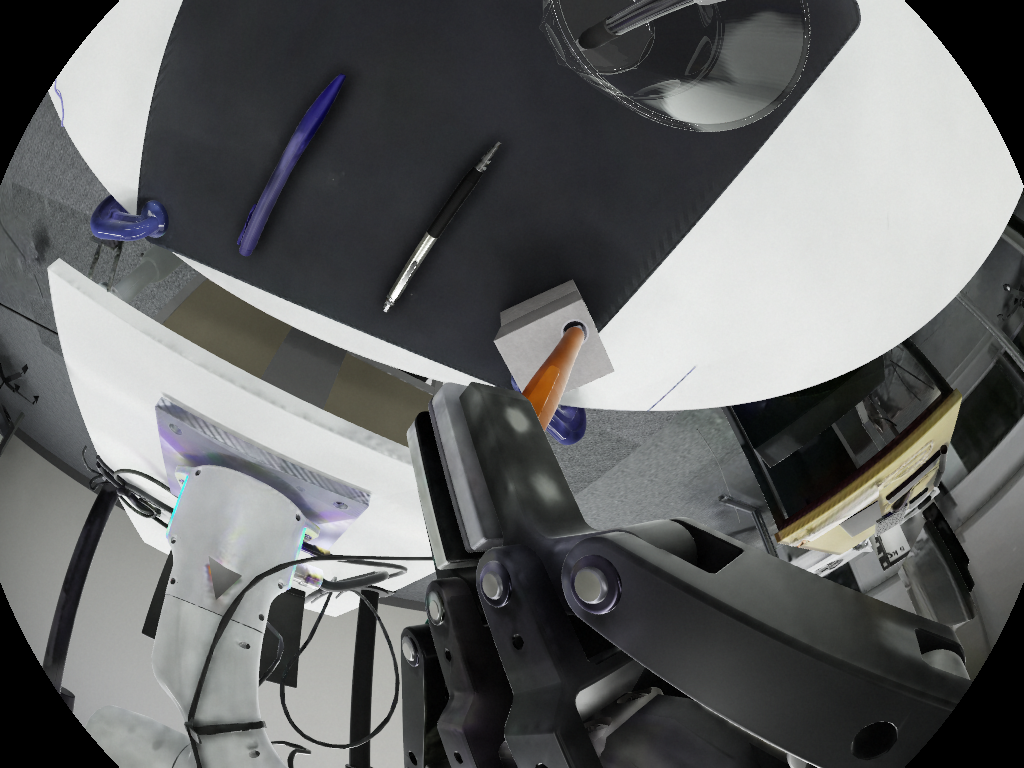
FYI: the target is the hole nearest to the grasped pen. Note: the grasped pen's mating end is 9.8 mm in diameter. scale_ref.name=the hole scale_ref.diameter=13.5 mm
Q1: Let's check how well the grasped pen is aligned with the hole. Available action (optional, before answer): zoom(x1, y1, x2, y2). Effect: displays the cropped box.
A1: zoom(530, 280, 630, 380)
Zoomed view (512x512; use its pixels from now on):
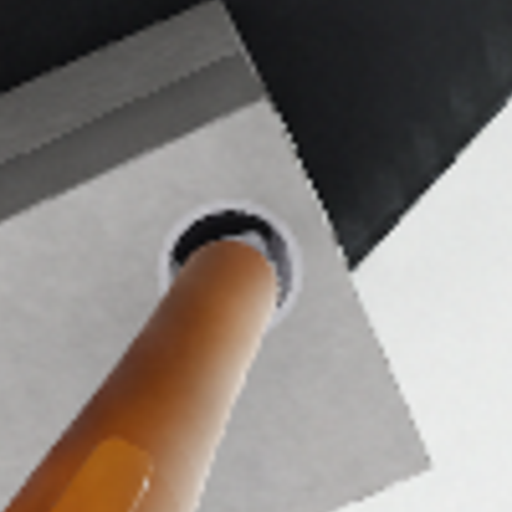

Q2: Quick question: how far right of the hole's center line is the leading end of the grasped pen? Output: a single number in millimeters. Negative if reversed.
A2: +2.1

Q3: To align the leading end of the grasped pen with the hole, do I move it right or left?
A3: left

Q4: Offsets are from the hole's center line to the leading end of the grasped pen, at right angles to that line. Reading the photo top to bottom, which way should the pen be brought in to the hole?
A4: Toward the bottom

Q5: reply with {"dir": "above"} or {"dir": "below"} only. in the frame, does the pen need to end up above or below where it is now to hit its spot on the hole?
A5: {"dir": "below"}

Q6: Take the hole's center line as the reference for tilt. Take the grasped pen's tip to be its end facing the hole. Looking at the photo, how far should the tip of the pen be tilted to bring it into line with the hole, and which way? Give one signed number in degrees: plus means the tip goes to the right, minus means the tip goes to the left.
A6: -12°

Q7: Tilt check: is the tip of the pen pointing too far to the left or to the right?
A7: right

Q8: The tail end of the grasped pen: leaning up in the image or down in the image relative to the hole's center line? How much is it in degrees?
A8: down, 1°

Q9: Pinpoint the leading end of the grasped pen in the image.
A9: (252, 243)

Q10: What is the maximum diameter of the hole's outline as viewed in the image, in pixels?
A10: 124 px

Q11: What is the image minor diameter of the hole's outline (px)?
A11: 120 px

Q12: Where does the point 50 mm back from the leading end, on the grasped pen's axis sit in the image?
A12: (173, 387)

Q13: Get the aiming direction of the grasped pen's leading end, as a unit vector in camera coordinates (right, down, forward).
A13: [0.30, -0.38, 0.88]

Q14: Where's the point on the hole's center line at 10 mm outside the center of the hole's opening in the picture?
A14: (237, 294)

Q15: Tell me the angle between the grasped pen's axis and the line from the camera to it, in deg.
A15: 16°

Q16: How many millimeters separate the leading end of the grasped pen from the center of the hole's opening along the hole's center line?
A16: Unclear from nearly end-on: about 0 to 12 mm. A look from the side would help.

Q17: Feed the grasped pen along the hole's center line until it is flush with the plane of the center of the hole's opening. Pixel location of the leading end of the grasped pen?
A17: (251, 239)

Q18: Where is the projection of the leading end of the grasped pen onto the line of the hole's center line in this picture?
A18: (231, 276)
